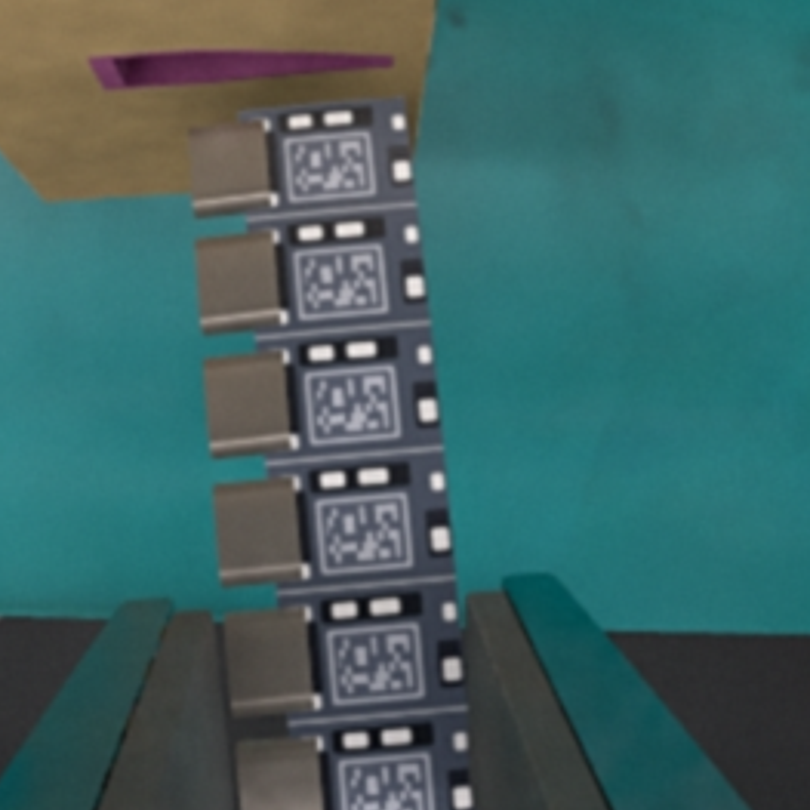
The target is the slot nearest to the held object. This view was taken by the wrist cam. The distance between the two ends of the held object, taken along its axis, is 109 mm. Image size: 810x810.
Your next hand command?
Swing the held object's back end 5 degrees left and 3 degrees away from the camera, pivoting on its leading end. Move the held object 4.9 mm left. Then guide it straight in.
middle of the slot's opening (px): (242, 65)
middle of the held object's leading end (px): (296, 107)
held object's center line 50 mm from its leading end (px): (354, 664)
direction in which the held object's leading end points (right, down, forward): [-0.10, -0.99, 0.03]
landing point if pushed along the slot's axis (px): (295, 62)
